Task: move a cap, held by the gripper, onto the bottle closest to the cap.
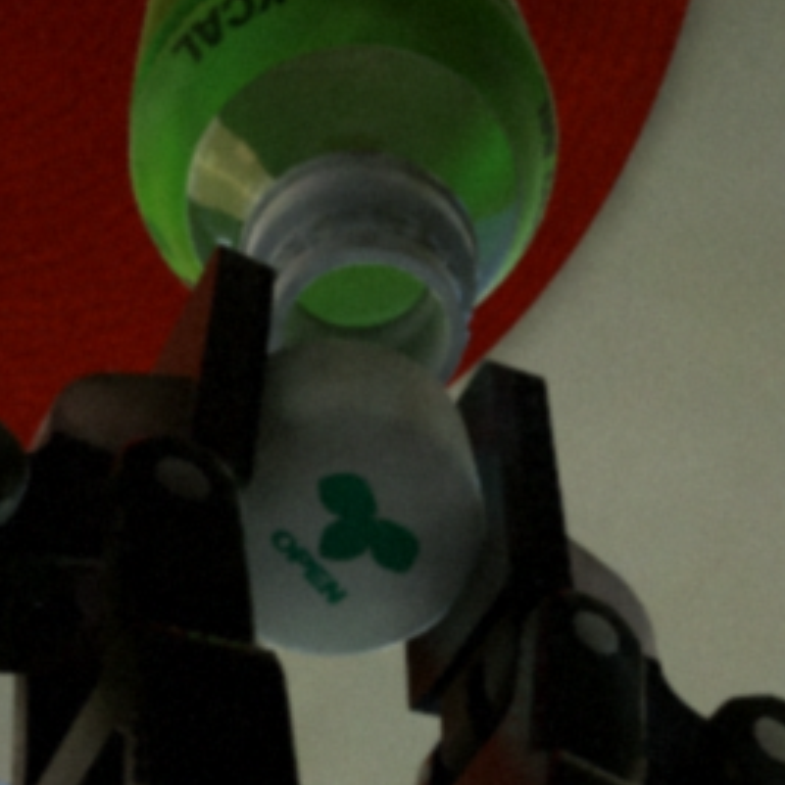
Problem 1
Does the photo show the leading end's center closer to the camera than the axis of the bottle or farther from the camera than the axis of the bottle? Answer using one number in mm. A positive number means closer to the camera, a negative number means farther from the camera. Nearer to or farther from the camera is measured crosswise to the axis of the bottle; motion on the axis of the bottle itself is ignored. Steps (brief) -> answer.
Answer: Leading end at (331, 458), bottle at (366, 337)
Gap along the axis ≈ 33.5 mm
Pushed straight on, it lands at (319, 314)
Its miss has a component of 28.5 px closer to the camera
Scale that way ≈ 7.04 px/mm
Offset = 28.5 / 7.04 = 4.0 mm
So: +4.0
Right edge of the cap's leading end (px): (467, 442)
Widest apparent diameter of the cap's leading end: 275 px
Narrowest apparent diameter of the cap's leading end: 237 px
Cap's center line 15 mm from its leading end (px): (340, 531)
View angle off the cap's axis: 30 deg
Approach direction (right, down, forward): [-0.09, -0.53, 0.85]
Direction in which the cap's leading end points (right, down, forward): [-0.10, -0.48, 0.87]
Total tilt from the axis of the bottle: 3 deg
